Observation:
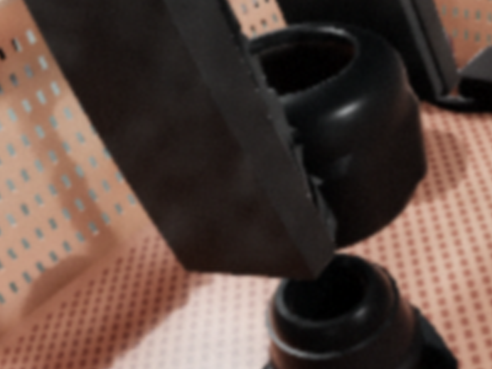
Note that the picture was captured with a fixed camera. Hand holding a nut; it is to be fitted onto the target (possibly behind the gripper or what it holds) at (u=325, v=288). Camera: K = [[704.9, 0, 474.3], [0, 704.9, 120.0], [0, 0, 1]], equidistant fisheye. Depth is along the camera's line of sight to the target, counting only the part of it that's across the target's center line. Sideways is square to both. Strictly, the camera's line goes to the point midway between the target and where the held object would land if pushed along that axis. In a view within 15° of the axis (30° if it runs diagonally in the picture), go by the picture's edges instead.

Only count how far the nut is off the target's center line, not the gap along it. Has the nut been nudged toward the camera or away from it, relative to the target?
Away from it

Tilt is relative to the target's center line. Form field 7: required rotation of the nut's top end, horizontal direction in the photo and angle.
Left, 1.7°

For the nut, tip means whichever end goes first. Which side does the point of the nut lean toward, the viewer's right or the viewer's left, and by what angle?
The viewer's left, 1.7°

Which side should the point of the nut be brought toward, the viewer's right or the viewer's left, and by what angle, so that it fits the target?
The viewer's right, 1.7°

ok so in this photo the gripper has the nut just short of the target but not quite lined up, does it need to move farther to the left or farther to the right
farther to the left

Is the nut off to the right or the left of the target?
It's off to the right.
